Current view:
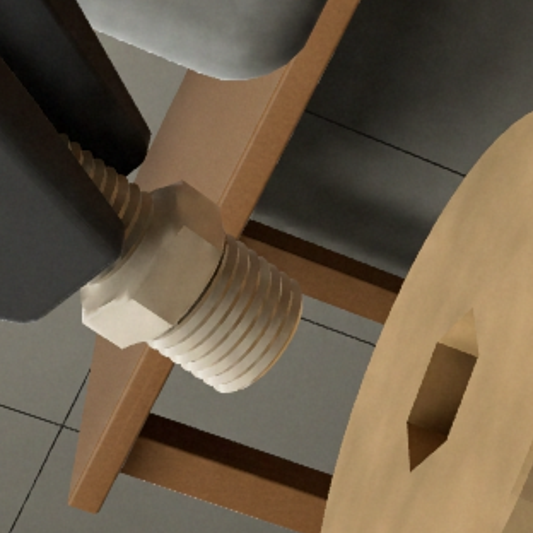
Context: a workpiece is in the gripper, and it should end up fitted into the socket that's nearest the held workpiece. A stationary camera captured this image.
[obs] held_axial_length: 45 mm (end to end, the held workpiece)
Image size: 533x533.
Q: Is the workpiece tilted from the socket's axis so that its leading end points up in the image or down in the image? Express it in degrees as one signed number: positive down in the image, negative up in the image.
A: 13

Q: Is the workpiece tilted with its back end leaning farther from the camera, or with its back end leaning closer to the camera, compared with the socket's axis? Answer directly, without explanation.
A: Closer

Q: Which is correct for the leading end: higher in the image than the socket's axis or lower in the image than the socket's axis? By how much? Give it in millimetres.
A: Lower, 1.4 mm

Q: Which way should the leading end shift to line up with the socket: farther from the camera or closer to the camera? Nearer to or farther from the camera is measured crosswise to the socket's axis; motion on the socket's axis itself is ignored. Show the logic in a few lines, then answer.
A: Leading end at [261, 338], socket at [441, 389]
Gap along the axis ≈ 17.8 mm
Pushed straight in, it lands at [420, 396]
Its miss has a component of 16.9 px farther from the camera
Scale that way ≈ 2.79 px/mm
Offset = 16.9 / 2.79 = 6.1 mm
=> Closer

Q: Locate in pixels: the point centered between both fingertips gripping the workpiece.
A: [98, 232]

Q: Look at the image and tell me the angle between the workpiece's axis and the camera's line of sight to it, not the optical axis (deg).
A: 65°

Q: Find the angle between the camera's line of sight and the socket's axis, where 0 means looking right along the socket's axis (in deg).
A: 73°

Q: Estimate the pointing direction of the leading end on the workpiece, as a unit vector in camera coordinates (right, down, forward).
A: [0.66, 0.56, 0.50]

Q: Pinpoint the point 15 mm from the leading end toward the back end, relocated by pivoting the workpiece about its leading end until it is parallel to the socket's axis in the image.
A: [118, 286]

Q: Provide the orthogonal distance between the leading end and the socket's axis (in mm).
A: 6.2 mm
